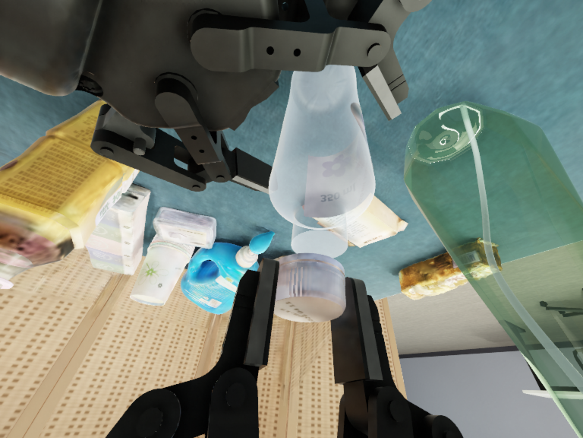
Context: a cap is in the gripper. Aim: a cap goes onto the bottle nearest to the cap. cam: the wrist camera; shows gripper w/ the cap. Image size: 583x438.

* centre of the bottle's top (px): (319, 246)
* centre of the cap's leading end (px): (307, 272)
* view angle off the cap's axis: 62°
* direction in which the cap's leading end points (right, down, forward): [0.06, -0.75, 0.66]
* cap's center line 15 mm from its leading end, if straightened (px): (306, 305)
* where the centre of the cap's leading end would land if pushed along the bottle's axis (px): (308, 256)
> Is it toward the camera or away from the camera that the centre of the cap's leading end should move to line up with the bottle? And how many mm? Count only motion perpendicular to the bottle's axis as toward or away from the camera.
toward, 9.9 mm
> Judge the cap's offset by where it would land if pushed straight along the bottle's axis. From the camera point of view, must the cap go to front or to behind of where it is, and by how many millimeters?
To front, 9.9 mm
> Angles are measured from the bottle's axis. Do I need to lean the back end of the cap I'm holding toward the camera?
No.
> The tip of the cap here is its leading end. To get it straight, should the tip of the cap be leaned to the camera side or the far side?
Lean it 3° to the camera side.
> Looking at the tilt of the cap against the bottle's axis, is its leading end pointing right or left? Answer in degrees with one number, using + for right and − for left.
-1
